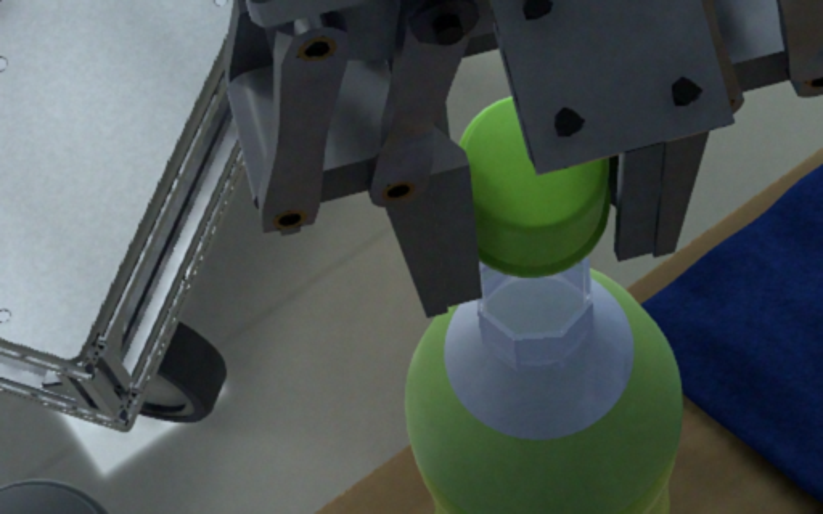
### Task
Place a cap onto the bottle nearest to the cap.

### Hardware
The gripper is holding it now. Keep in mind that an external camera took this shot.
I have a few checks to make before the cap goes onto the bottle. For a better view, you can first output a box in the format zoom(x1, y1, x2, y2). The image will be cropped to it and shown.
zoom(370, 80, 760, 470)
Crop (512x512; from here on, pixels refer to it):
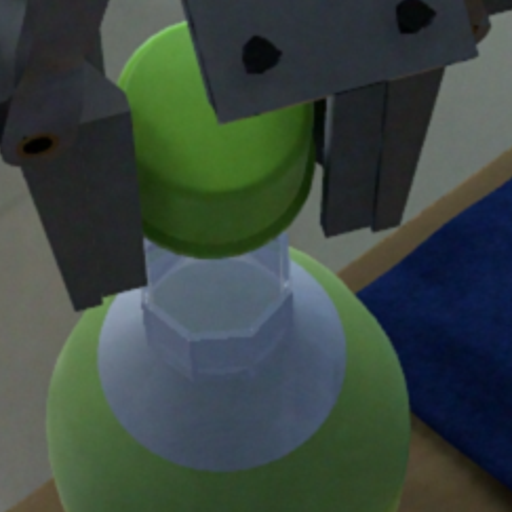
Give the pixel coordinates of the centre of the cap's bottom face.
[209, 160]
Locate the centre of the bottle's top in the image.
[214, 268]
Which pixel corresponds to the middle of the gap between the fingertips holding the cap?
[218, 202]
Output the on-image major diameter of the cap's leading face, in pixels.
209 px
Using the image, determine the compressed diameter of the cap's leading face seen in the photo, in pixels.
194 px
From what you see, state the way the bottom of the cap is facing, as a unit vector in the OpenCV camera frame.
[0.04, 0.33, 0.94]
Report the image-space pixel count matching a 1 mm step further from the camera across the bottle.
5.5
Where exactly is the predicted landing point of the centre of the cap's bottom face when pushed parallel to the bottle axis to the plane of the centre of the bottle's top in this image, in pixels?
[214, 227]
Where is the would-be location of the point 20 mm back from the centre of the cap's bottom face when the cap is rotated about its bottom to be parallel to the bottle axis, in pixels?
[205, 99]
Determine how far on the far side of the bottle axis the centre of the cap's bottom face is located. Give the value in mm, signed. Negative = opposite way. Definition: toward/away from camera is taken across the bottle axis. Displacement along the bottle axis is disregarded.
7.6
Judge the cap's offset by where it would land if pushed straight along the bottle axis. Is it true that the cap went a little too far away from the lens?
Yes
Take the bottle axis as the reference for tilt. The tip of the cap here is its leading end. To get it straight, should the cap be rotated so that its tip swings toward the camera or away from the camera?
Toward the camera
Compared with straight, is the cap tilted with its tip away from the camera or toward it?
It's tilted with its tip away from the camera.
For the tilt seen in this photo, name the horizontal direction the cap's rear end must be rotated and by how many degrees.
Left, 2.9°
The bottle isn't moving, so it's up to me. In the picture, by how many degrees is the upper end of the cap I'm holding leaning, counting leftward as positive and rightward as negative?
-2.9°
